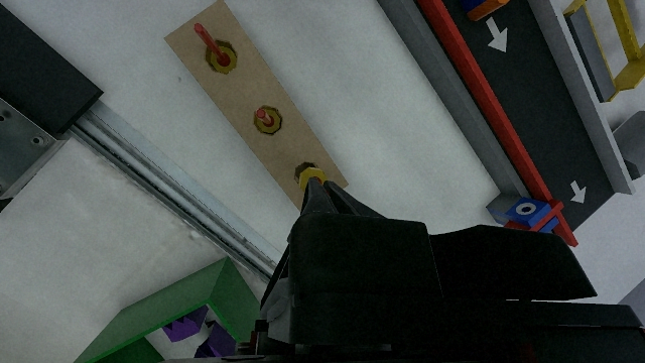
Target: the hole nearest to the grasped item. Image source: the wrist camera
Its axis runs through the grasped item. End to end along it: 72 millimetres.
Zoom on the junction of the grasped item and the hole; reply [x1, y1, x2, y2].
[260, 130, 370, 240]
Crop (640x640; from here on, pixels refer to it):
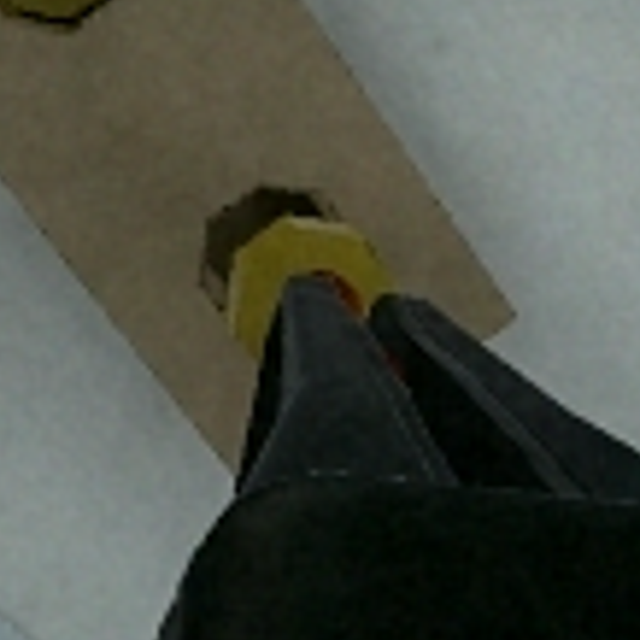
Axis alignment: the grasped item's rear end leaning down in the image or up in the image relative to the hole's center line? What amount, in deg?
Unclear from this view: probably between 30° up and 38° down. A closer look or another angle would help.
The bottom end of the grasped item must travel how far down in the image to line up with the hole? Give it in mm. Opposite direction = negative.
1.8
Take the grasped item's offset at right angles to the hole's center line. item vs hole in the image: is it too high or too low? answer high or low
high
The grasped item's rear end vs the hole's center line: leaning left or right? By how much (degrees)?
Can't tell exactly from this view: somewhere between 60° left and 9° right. A closer look or another angle would help.
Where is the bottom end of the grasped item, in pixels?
(286, 271)
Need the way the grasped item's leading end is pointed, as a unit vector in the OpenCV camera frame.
[-0.20, -0.20, 0.96]
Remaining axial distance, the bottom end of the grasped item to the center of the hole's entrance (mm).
Unclear when looking along the axis: roughly 0 to 23 mm. A side view would settle it.
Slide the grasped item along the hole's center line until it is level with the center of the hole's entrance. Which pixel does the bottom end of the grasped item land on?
(274, 252)
